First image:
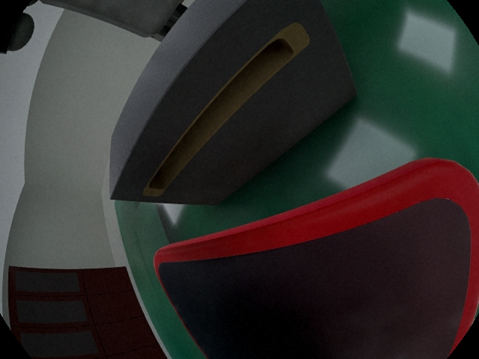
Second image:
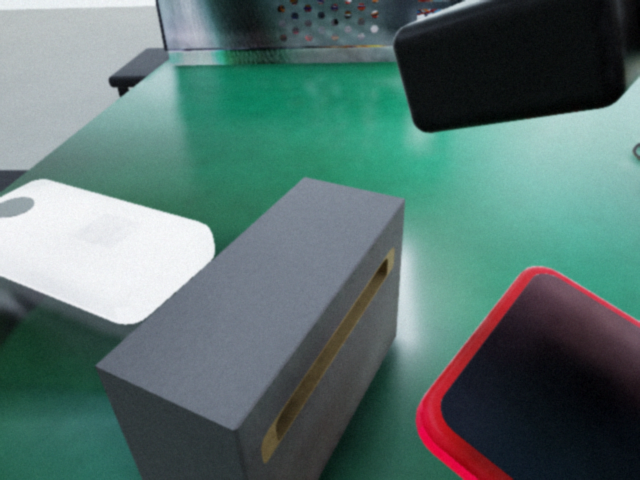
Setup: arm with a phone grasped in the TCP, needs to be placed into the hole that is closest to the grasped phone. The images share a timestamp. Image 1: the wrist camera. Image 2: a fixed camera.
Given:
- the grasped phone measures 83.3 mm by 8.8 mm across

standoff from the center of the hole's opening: 41.4 mm
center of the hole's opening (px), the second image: x=341, y=334
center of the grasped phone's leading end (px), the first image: x=239, y=227
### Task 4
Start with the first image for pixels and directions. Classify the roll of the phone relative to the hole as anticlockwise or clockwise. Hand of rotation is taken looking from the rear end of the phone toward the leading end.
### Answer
anticlockwise
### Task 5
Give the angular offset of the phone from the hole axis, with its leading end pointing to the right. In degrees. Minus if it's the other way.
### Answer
0
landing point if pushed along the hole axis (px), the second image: x=352, y=292
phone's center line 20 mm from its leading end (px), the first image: x=274, y=308
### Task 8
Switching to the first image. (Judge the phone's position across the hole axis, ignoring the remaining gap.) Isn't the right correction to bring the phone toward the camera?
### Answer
No
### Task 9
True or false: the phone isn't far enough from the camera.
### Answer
True
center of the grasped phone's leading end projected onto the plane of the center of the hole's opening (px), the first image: x=191, y=99
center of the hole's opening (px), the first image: x=203, y=129
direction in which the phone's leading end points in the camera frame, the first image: [-0.37, -0.92, 0.12]
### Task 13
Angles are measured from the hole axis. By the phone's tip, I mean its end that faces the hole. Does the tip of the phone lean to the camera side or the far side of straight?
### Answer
It leans to the camera side, by 19°.
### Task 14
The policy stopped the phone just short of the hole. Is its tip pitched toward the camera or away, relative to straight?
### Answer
Its tip is pitched toward the camera.
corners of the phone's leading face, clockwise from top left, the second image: x=528, y=261, x=518, y=277, x=409, y=416, x=417, y=402
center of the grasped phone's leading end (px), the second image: x=476, y=329
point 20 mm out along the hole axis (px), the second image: x=397, y=353
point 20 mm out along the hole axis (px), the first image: x=219, y=173
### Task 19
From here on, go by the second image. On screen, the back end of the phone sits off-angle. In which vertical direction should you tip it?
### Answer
Up
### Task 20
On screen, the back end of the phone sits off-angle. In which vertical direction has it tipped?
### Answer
Down
